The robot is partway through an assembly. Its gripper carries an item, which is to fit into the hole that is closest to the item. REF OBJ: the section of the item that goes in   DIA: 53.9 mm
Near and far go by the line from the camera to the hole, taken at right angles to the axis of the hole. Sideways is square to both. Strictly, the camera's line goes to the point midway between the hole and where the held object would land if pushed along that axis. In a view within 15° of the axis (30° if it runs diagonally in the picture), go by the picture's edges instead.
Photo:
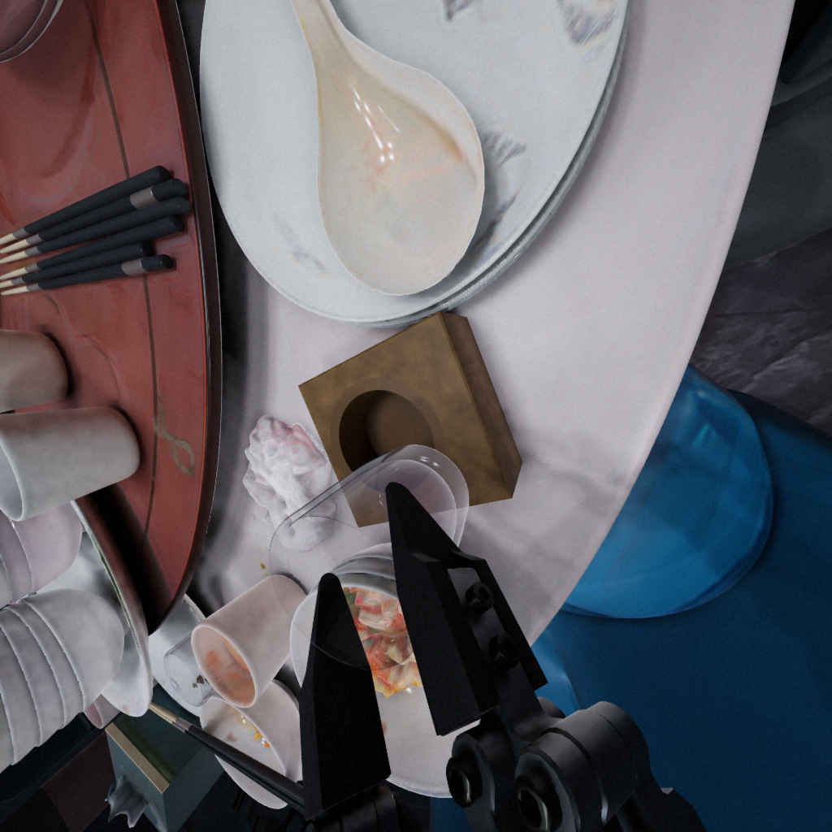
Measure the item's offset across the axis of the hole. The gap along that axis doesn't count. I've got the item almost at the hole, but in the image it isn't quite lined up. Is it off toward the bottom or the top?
bottom
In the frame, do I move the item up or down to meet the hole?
up
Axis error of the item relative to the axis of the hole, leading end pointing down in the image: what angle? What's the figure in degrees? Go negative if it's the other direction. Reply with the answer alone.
-1
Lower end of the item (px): (420, 490)
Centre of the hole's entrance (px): (383, 443)
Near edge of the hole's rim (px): (419, 410)
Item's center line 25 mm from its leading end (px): (399, 517)
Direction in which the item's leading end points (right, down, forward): [0.38, -0.23, 0.89]
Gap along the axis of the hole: 2 mm
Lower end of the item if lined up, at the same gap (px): (381, 445)
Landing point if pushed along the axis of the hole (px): (422, 489)
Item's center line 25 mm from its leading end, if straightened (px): (397, 516)
